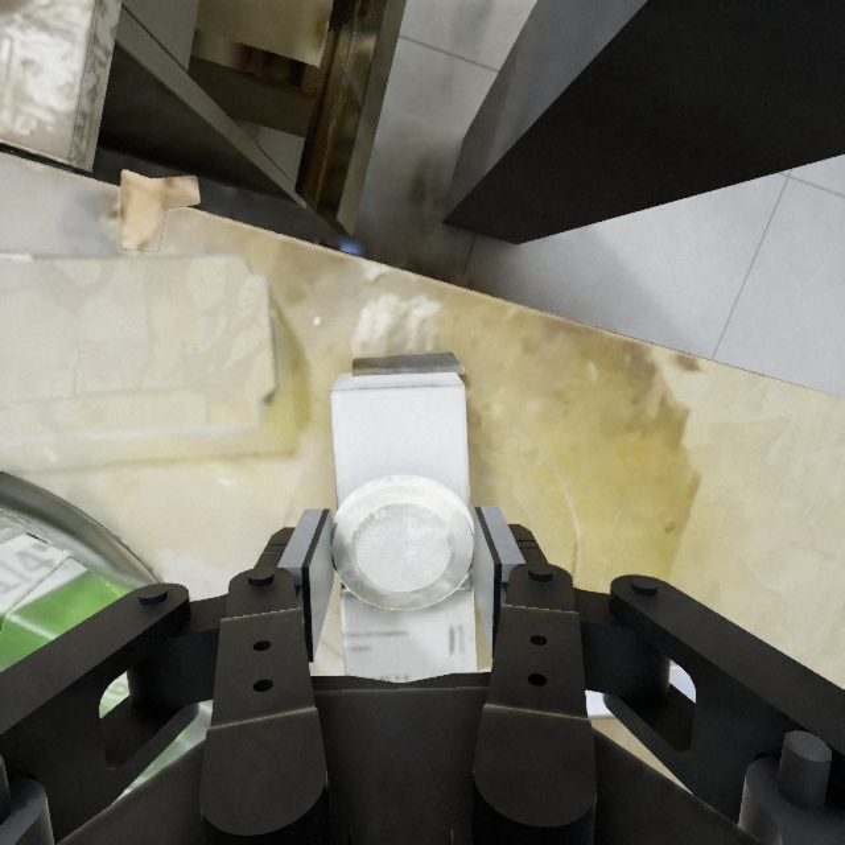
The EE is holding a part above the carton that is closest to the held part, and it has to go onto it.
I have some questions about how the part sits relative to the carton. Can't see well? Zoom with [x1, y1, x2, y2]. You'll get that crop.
[160, 280, 640, 760]
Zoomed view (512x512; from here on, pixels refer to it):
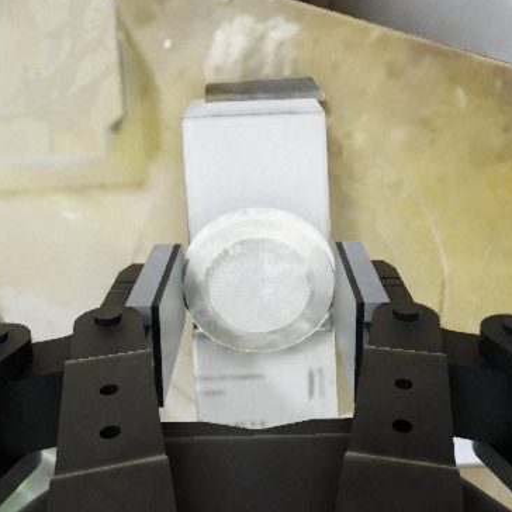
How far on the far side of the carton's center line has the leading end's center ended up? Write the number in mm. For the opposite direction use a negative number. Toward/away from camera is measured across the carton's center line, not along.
9.9
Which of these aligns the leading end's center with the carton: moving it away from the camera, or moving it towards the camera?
towards
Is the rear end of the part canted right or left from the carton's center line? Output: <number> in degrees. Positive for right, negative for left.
-2
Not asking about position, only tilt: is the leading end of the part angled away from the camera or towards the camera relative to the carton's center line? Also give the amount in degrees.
towards, 5 degrees
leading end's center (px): (259, 277)
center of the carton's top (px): (260, 229)
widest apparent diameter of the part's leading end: 154 px
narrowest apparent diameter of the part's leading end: 136 px
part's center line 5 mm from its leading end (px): (259, 287)
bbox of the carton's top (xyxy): [177, 110, 334, 337]
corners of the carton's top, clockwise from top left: (177, 116), (331, 110), (334, 329), (193, 337)
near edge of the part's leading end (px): (254, 205)
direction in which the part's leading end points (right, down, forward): [-0.03, -0.31, 0.95]
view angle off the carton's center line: 21 degrees
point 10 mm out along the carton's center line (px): (261, 243)
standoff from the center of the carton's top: 7.7 mm
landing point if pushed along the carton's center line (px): (258, 264)
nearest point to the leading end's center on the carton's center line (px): (261, 240)
